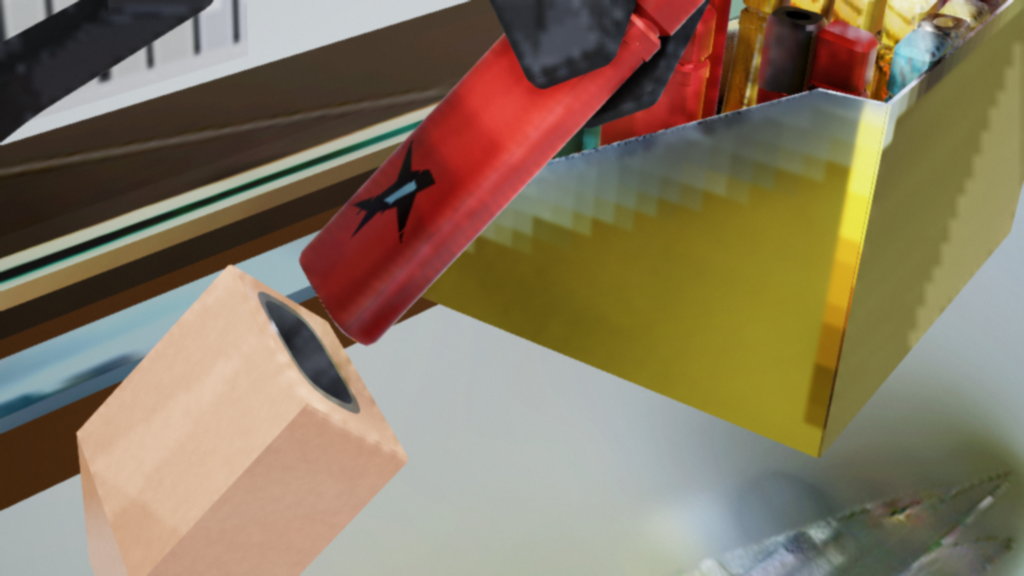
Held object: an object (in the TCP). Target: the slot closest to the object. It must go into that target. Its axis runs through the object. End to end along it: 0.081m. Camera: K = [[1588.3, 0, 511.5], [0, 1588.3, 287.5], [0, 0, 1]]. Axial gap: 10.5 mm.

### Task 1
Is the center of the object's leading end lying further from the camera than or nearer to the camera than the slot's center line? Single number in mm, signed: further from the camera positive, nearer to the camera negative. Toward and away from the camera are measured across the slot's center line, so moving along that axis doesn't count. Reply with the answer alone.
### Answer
-7

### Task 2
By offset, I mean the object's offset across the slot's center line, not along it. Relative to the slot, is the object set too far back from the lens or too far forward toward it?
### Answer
Too far forward toward the lens, 7 mm.

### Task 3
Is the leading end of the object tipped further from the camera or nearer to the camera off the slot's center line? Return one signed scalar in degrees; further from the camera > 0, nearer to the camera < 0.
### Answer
0
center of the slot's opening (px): [308, 351]
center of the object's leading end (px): [330, 303]
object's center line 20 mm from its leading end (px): [413, 216]
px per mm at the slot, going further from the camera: 1.6
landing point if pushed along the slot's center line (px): [289, 349]
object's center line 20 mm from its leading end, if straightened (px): [412, 215]
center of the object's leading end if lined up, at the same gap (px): [349, 306]
